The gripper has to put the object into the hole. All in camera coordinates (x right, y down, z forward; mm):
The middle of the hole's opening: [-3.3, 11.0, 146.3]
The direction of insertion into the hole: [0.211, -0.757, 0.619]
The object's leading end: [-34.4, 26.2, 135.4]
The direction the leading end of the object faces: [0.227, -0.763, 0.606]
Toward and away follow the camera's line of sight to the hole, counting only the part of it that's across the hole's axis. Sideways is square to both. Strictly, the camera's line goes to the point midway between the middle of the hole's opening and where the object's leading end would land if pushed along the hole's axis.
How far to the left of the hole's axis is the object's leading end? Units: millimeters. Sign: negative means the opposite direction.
25.1
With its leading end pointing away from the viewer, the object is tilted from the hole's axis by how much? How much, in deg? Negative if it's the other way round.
-1
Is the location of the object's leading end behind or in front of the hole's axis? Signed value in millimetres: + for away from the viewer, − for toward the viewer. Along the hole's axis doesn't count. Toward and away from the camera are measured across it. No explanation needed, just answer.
8.3
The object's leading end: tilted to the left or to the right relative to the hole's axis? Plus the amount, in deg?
Right, 1°
